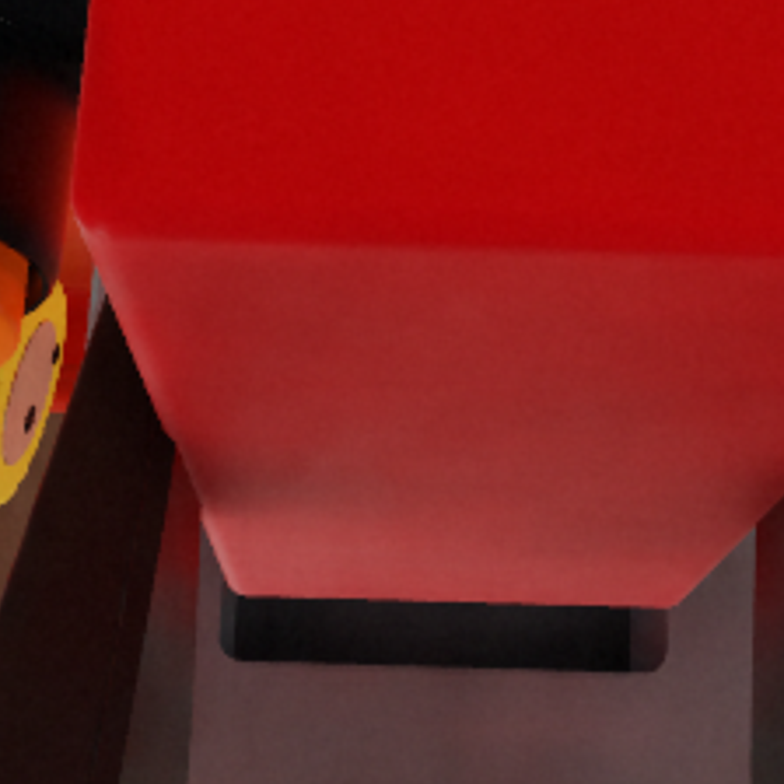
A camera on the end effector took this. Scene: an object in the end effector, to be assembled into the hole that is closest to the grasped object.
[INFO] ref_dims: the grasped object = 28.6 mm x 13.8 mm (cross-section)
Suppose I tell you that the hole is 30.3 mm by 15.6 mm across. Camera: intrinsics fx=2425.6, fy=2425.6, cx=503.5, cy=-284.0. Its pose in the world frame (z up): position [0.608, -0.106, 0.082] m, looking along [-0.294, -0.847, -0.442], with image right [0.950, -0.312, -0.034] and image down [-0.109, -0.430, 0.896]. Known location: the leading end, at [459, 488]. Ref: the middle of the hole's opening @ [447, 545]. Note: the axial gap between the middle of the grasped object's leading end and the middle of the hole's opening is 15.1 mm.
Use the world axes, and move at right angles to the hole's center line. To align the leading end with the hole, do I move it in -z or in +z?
+z

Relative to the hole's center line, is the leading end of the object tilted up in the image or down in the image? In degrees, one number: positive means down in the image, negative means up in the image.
0

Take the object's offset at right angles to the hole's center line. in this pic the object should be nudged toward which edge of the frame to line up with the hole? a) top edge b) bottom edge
b

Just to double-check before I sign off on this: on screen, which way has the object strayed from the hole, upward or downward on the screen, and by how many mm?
Upward, 1.5 mm

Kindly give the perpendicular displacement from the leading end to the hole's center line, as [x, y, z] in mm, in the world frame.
[-0.1, 0.0, 1.6]

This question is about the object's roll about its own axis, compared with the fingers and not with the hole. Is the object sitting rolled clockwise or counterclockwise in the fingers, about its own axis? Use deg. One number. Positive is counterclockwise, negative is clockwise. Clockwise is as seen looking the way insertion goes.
0

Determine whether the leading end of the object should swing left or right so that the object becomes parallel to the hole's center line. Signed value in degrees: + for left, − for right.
1

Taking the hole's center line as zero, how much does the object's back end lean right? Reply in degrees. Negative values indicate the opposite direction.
-1

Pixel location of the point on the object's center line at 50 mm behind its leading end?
[497, 312]

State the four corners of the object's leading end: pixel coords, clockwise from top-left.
[240, 370], [682, 384], [685, 610], [224, 597]

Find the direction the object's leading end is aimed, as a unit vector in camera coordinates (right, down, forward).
[-0.05, 0.44, 0.90]

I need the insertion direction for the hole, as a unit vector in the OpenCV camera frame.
[-0.06, 0.44, 0.90]

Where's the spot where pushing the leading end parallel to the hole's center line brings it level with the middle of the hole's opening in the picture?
[449, 522]
